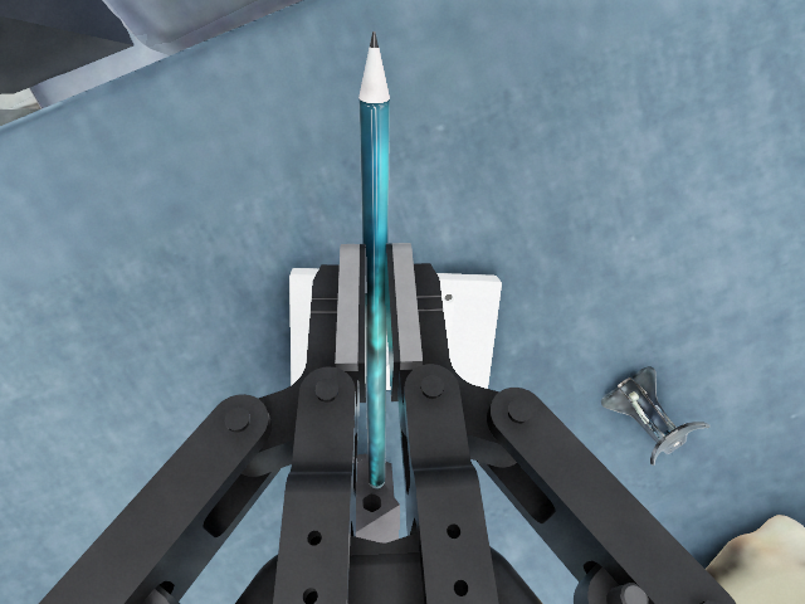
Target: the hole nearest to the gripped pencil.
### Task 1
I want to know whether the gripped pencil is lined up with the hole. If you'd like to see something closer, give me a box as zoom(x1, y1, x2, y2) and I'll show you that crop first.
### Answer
zoom(300, 430, 430, 560)
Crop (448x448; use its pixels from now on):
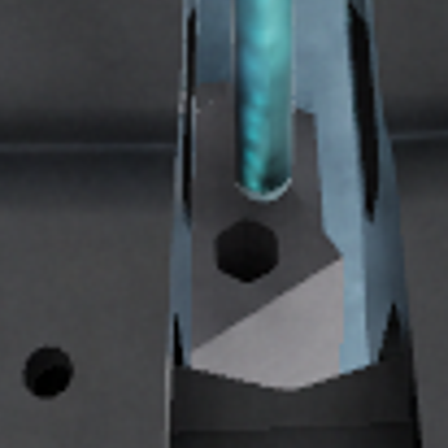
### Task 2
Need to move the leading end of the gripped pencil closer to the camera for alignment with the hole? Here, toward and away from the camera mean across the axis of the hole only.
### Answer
Yes
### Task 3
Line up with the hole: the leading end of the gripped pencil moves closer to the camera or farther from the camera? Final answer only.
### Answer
Closer
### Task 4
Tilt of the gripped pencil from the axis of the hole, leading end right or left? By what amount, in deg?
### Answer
0°
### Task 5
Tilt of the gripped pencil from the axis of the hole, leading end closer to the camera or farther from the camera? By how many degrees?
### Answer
Farther, 1°
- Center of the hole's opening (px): x=246, y=250
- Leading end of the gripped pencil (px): x=263, y=179
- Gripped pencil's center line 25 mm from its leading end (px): x=262, y=58
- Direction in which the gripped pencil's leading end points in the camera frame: [-0.03, 0.76, 0.65]
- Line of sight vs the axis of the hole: 31°
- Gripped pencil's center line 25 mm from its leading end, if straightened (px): x=262, y=53
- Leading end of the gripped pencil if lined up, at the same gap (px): x=246, y=236
